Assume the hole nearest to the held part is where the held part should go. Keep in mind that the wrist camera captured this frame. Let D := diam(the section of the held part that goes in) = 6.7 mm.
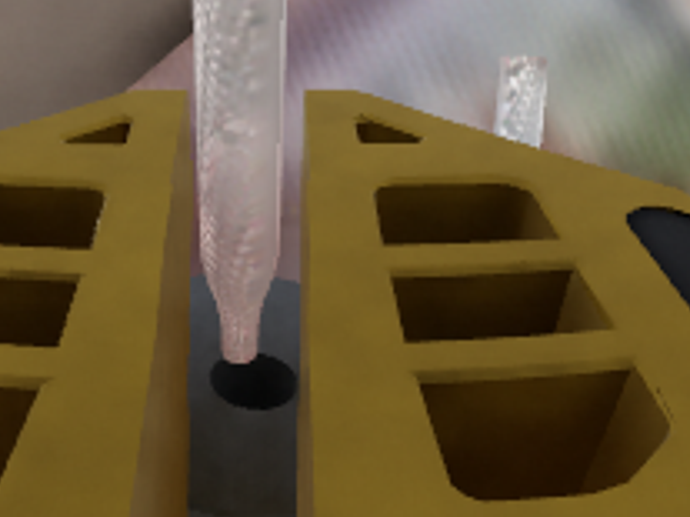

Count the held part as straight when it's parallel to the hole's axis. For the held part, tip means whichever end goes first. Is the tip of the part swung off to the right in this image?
Yes.
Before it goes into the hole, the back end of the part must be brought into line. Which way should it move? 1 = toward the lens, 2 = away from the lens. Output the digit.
2
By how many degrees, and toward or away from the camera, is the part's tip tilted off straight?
14 degrees, away from the camera.
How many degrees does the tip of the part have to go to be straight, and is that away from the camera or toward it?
14°, toward the camera
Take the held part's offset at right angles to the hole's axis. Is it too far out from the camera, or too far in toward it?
Too far out from the camera, 1.4 mm.
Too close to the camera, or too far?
Too far.
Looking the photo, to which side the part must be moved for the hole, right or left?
Right
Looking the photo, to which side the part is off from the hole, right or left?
Left
